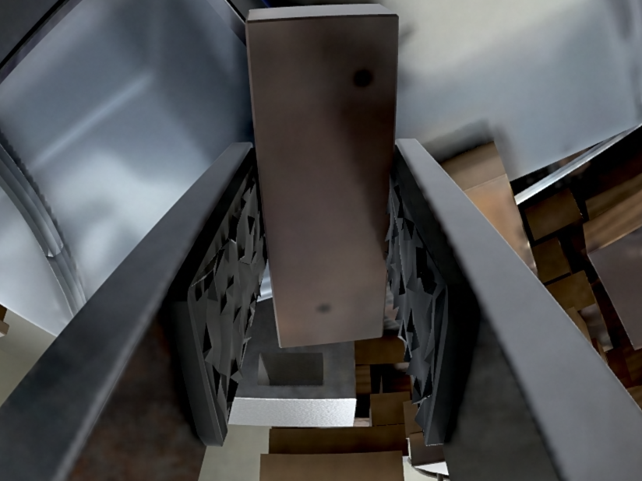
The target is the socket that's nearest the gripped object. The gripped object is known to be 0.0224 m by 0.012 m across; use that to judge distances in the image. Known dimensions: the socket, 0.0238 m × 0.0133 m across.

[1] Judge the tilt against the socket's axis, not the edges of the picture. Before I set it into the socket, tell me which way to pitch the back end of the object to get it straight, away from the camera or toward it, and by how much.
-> Toward the camera by 17.1°
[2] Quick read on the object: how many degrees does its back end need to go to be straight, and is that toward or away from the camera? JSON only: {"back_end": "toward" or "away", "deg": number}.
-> {"back_end": "toward", "deg": 17.1}
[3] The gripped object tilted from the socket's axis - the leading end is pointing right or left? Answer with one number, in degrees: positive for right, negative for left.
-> -2.4
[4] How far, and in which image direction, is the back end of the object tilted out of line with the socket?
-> 2.4° to the right
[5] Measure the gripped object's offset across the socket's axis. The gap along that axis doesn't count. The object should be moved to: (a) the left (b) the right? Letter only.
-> a
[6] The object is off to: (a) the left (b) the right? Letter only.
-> b
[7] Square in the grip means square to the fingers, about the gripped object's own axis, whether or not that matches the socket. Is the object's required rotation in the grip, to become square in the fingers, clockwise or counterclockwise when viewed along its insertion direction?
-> Clockwise
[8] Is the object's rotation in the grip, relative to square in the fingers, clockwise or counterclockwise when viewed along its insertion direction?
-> Counterclockwise
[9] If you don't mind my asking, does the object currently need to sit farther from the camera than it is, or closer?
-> farther
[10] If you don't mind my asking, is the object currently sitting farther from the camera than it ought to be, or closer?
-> closer
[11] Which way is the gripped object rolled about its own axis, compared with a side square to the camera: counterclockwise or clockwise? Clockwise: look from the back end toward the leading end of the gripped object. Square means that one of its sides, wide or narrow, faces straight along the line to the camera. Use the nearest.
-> counterclockwise
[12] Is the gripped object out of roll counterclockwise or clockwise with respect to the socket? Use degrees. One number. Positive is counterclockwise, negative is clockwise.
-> 7.1
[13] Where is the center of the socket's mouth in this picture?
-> (290, 369)
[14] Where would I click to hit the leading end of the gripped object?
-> (328, 324)
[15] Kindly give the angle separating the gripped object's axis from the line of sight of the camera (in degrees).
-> 43.5°
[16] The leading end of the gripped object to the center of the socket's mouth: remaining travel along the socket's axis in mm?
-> 68.7 mm
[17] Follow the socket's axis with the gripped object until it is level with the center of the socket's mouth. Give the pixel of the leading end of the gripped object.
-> (331, 408)
